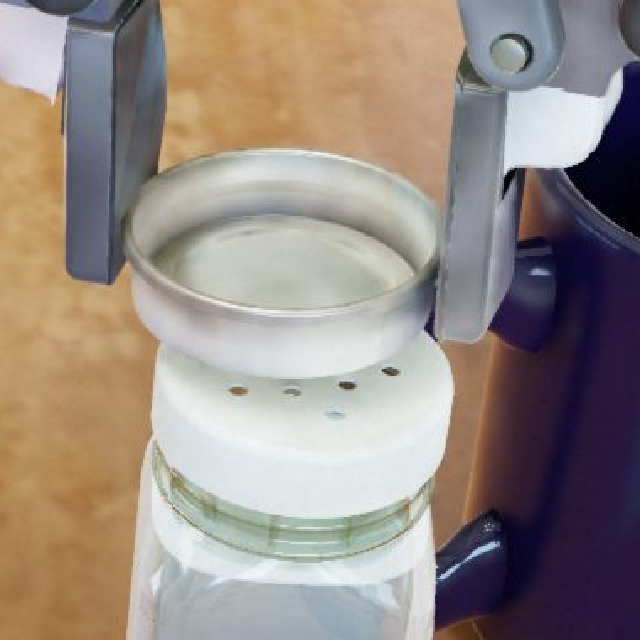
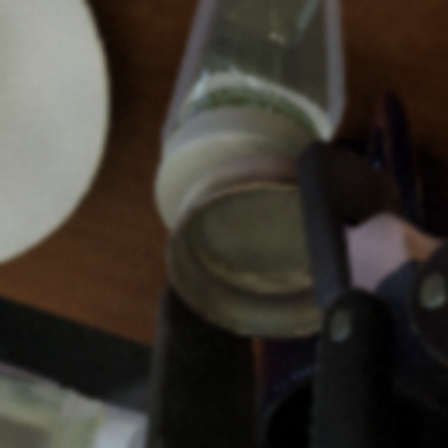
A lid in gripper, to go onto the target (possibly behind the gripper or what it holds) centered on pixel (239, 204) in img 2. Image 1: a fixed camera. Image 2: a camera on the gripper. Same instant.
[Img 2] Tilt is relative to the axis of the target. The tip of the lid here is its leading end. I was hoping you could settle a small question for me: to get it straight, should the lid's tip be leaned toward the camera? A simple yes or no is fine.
Yes
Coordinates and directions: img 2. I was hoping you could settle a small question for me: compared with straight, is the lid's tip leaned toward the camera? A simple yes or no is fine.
No
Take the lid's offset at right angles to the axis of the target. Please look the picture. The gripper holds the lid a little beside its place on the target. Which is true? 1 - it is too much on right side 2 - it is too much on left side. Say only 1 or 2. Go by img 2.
1
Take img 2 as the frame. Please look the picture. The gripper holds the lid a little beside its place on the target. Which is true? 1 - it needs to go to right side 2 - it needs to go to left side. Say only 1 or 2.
2
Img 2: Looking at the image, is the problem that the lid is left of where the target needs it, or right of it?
It's right of it.
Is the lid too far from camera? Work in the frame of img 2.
No
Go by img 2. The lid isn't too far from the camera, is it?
No, it isn't.
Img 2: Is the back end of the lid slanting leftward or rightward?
It slants rightward.
